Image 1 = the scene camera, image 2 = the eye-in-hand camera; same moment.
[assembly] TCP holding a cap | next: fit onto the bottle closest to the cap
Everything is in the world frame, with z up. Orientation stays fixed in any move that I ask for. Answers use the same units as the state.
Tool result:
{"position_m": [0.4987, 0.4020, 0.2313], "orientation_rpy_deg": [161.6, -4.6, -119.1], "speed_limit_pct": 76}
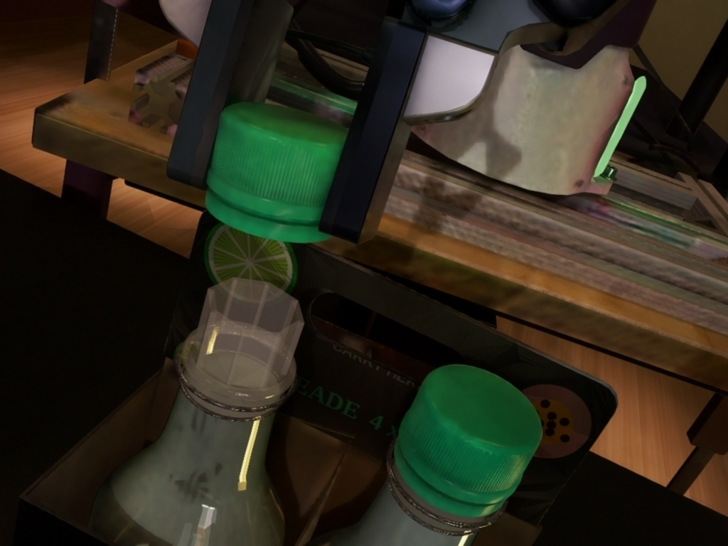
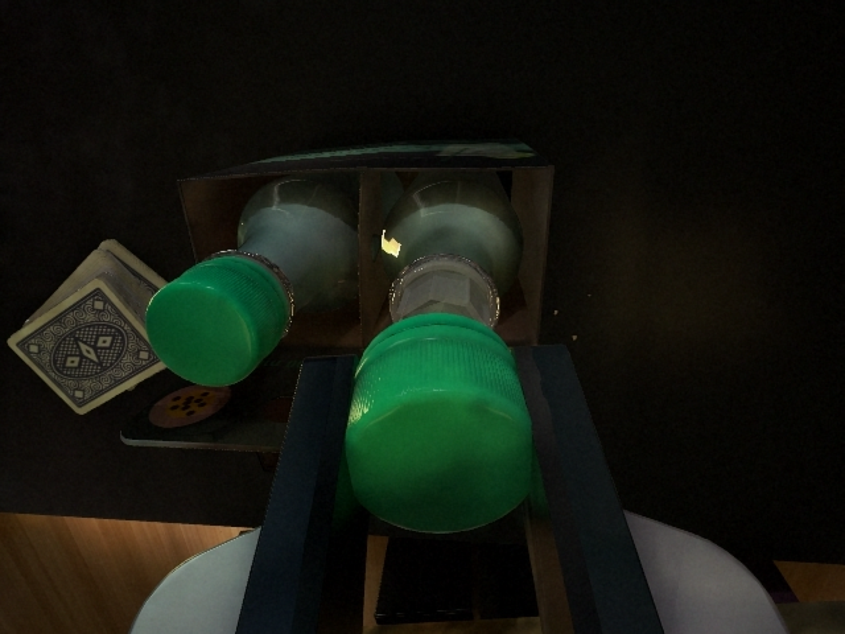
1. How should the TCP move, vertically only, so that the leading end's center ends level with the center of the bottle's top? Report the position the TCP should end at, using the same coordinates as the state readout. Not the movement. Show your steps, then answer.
Now at [0.4987, 0.4020, 0.2313]
Move by [0.0000, 0.0000, -0.0229]
x: 0.4987 + 0.0000 = 0.4987
y: 0.4020 + 0.0000 = 0.4020
z: 0.2313 - 0.0229 = 0.2084
Answer: [0.4987, 0.4020, 0.2084]
